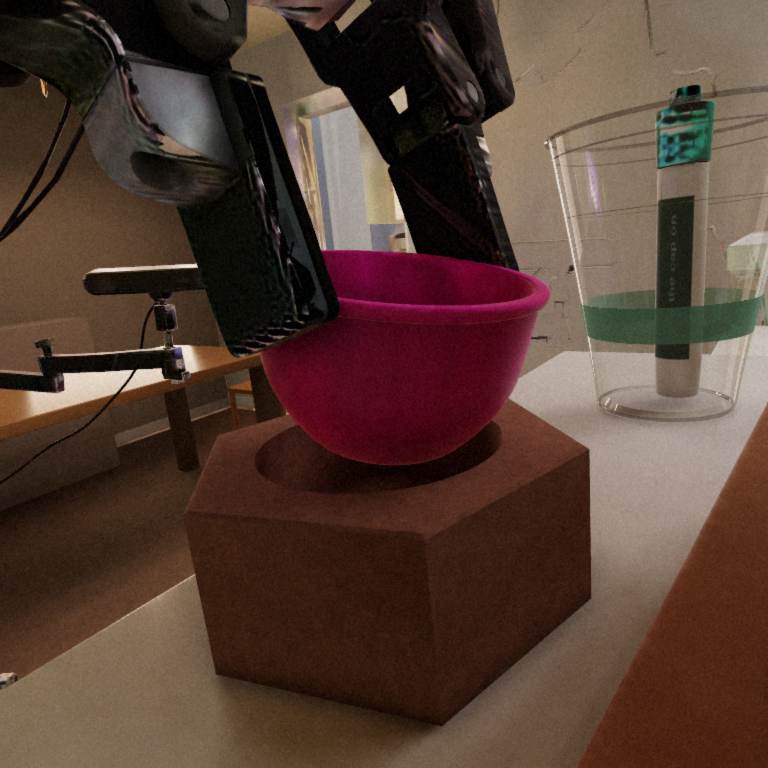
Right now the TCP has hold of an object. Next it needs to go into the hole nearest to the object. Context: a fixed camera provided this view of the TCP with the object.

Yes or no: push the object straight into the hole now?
No. Swing the object's top 9° left and 8° away from the camera, pivoting on its lower end. Shift the object 1.9 mm left and 2.8 mm away from the camera. Then push it straight in.
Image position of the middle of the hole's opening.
[378, 439]
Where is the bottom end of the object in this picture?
[385, 428]
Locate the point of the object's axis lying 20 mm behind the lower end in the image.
[391, 342]
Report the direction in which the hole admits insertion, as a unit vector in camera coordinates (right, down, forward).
[0.10, 0.97, 0.23]
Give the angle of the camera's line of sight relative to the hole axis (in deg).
71
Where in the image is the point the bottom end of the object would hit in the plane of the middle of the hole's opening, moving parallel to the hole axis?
[386, 443]
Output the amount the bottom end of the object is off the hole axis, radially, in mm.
3.4
